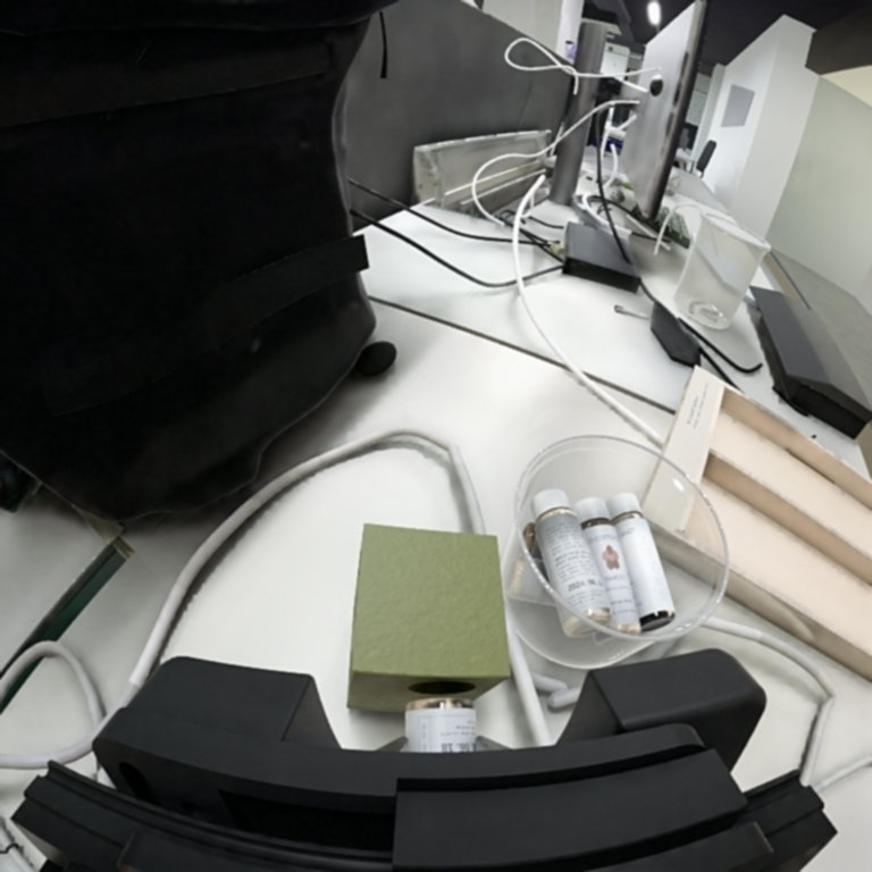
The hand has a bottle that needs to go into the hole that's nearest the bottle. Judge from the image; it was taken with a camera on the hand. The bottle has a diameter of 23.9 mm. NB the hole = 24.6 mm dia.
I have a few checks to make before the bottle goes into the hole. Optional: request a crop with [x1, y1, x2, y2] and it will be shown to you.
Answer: [350, 640, 510, 800]
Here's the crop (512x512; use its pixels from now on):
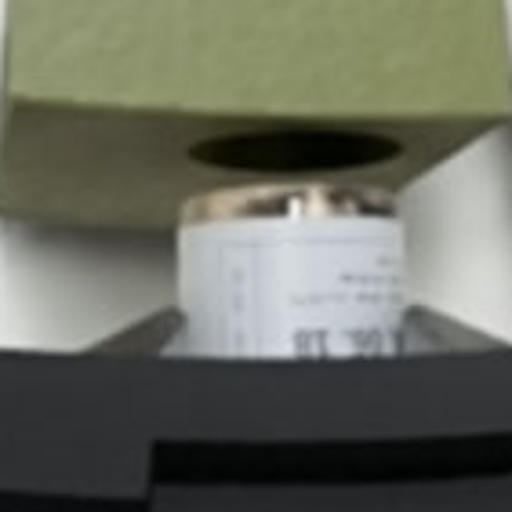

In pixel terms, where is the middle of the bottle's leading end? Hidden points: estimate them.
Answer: [289, 196]

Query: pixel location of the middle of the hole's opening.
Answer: [294, 153]

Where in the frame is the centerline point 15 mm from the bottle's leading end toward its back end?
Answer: [293, 327]

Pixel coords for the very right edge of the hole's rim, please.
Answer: [404, 149]

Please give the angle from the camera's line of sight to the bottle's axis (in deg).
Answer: 82.1°

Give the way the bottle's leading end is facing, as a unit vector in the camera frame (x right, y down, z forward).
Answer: [-0.03, -0.74, 0.67]

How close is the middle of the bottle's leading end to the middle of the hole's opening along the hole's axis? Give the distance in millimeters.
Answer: 5.8 mm

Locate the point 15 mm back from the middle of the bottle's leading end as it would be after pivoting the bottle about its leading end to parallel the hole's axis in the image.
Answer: [291, 327]

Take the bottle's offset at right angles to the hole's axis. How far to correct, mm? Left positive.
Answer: -0.7 mm

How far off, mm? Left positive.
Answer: 0.7 mm

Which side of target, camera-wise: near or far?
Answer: Near.

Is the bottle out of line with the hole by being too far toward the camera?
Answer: Yes

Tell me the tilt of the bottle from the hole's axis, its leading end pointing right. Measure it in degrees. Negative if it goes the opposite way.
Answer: -0.9

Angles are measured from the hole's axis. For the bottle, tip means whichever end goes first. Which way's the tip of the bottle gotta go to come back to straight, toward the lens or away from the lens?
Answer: Away

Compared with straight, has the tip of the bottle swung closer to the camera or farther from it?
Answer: closer
